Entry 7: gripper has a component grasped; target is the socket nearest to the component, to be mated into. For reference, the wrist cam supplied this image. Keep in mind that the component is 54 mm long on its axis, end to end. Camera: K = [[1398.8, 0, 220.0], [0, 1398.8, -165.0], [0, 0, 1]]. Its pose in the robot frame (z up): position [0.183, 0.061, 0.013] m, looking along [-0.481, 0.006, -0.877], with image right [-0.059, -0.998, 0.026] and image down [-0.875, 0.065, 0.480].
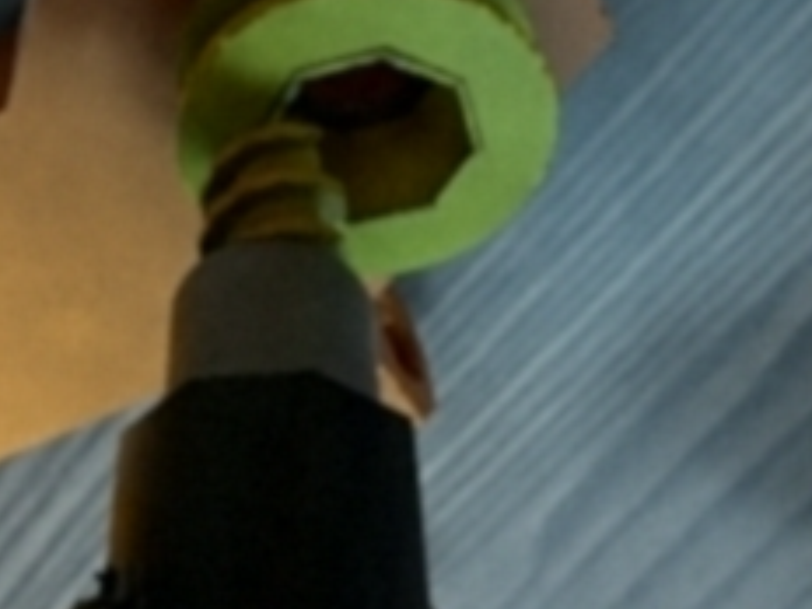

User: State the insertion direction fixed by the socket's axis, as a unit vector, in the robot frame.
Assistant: [0.00, 0.00, -1.00]
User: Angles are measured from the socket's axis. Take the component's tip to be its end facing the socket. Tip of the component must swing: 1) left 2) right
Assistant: 1
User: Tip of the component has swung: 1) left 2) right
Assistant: 2
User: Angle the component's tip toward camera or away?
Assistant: away
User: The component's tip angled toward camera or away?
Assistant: toward
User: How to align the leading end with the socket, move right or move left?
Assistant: right
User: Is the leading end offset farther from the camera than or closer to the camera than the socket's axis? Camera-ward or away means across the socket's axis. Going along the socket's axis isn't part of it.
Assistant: closer
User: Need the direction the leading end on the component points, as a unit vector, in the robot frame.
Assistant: [0.10, -0.07, -0.99]
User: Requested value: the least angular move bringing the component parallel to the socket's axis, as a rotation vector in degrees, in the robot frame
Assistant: [4, 6, 0]
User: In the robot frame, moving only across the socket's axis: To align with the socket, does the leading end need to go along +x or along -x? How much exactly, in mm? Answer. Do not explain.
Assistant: -x, 0.8 mm
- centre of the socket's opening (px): (367, 143)
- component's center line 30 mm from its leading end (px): (272, 487)
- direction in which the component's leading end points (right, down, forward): [0.03, -0.57, 0.82]
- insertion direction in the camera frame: [-0.03, -0.48, 0.88]
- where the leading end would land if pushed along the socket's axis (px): (271, 142)
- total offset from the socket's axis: 8.5 mm
